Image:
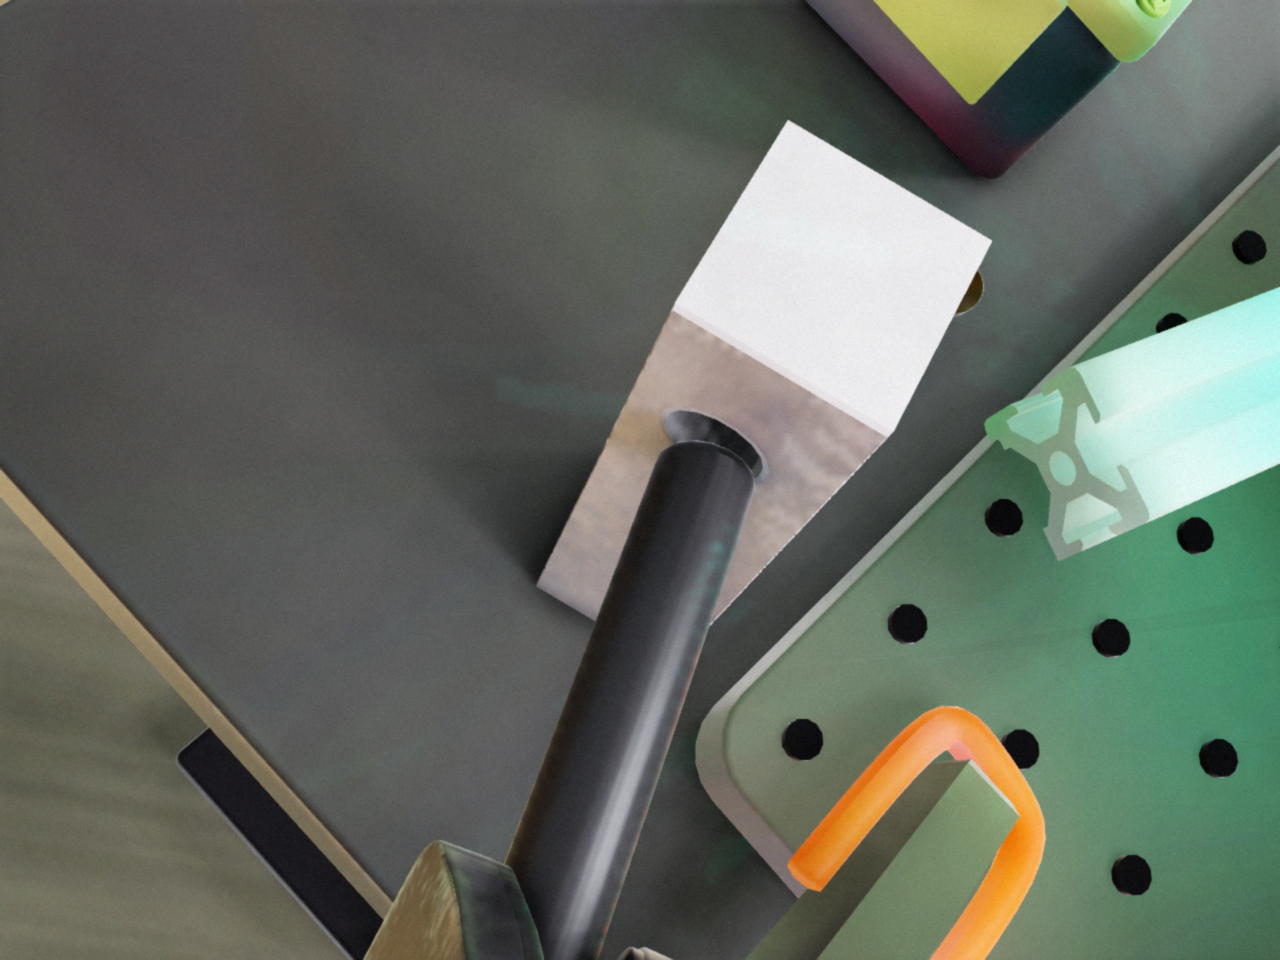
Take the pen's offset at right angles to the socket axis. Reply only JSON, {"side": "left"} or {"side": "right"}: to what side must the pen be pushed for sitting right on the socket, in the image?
{"side": "left"}

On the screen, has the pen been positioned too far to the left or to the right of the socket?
It has been positioned too far to the right.

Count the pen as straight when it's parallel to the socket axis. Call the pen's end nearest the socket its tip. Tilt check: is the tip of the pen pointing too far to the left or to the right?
left

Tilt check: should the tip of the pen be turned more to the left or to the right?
right

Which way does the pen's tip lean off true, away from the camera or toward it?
Away

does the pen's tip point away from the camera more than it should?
yes

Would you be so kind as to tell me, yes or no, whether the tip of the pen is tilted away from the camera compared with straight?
Yes

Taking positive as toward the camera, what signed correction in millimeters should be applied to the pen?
+2.1 mm
